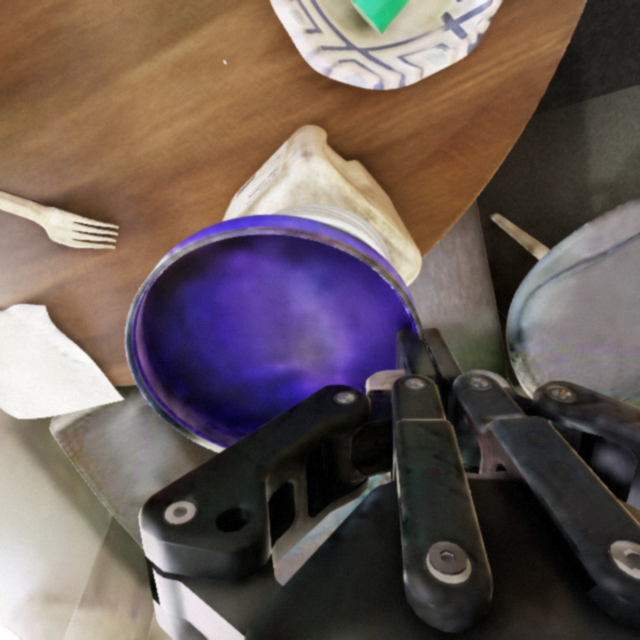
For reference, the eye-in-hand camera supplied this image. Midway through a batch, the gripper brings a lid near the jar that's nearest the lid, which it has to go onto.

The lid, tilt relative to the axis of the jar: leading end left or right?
Right
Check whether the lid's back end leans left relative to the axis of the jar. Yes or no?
Yes
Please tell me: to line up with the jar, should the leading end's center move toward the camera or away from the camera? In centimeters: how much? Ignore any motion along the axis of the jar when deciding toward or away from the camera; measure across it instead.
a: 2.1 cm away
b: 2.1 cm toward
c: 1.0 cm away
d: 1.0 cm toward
a
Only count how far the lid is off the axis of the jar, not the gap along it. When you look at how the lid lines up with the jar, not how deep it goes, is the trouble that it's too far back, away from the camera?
No
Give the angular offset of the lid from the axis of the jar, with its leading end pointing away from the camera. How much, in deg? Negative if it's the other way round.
-5
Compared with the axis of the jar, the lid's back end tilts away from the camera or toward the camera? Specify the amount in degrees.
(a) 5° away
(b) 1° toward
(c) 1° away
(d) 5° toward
a
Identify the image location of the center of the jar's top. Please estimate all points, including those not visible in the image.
(312, 295)
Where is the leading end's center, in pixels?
(278, 344)
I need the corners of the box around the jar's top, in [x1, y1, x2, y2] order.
[231, 218, 393, 360]
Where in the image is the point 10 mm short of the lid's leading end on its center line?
(275, 362)
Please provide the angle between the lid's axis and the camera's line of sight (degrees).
39°
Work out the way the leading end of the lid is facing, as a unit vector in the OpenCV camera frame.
[0.05, -0.58, 0.82]
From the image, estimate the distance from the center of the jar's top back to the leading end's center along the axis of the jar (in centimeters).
7.8 cm
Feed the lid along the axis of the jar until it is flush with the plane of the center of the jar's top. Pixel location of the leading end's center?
(285, 258)
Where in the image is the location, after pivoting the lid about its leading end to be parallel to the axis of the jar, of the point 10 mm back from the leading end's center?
(277, 360)
